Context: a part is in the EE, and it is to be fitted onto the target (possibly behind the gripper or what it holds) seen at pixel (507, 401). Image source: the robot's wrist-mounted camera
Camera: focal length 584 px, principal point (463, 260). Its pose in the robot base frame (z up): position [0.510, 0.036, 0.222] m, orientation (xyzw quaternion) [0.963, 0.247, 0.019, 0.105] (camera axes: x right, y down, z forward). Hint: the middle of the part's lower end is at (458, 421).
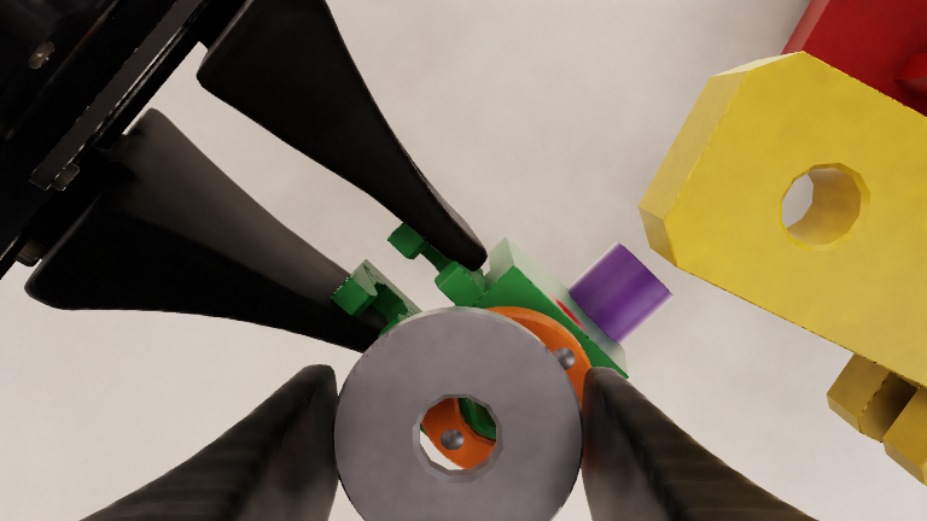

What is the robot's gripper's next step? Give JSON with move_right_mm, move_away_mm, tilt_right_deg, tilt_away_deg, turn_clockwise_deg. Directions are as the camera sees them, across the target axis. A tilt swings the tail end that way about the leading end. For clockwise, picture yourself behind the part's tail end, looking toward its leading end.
{"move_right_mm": 10.4, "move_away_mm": 0.7, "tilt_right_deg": -1, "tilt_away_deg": 11, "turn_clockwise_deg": 0}
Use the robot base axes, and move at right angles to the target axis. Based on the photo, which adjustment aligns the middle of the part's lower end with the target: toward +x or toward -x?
+x
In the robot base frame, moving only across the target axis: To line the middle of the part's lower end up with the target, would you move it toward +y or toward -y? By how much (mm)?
+y, 4.8 mm
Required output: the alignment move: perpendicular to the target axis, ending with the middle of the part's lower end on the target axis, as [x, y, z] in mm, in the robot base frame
[9.3, 4.8, 0.0]
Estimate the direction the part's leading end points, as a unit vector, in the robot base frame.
[0.08, -0.17, -0.98]
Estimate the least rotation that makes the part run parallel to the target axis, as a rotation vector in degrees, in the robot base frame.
[10, 5, 0]
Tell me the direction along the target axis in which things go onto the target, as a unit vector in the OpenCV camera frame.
[0.02, -0.21, 0.98]
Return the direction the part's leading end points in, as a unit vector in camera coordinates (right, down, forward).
[0.01, -0.03, 1.00]
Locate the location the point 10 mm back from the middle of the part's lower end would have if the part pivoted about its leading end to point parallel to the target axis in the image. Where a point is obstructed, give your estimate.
(457, 447)
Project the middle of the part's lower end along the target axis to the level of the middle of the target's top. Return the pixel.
(459, 400)
